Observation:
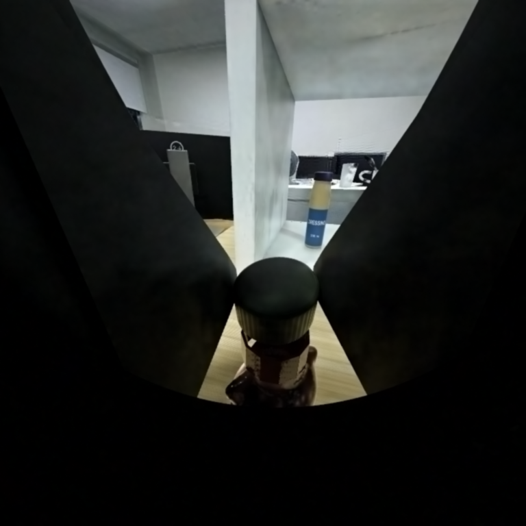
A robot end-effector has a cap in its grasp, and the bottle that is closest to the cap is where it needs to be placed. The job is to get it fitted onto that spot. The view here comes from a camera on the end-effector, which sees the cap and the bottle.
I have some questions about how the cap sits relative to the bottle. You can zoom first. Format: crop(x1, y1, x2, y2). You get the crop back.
crop(180, 260, 340, 420)
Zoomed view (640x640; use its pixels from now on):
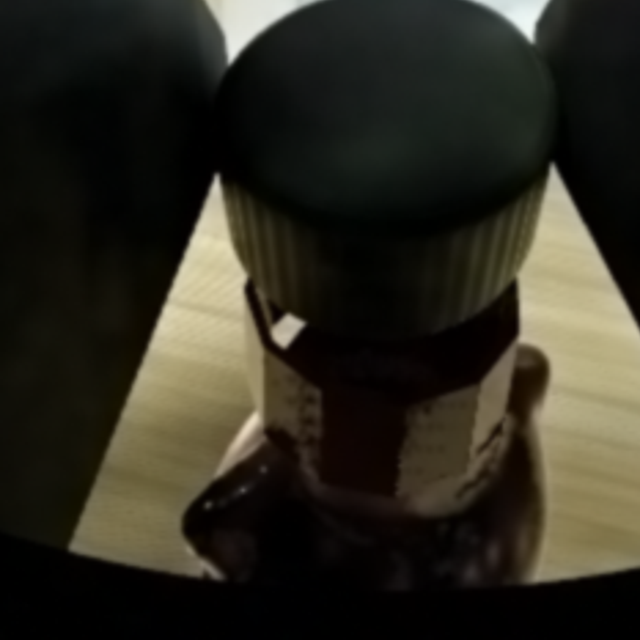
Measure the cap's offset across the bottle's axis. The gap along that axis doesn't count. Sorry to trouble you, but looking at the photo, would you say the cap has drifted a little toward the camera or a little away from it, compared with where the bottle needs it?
away
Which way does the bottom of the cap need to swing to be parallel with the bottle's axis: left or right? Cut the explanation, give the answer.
left
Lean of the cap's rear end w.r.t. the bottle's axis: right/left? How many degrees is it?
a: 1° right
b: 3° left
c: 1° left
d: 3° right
b
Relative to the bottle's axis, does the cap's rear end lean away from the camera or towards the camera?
towards
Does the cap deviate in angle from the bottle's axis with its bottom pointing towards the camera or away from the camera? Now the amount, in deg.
16° away
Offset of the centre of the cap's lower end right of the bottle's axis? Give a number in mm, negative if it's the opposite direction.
-1
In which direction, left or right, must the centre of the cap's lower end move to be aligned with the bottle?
right
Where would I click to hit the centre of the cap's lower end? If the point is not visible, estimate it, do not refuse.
(381, 192)
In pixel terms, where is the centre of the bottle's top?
(381, 282)
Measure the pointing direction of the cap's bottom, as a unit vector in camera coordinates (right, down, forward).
[0.05, 0.74, 0.67]
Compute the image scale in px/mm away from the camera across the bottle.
6.1
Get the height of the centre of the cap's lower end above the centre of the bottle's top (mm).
9
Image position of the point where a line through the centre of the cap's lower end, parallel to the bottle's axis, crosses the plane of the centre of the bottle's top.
(377, 248)
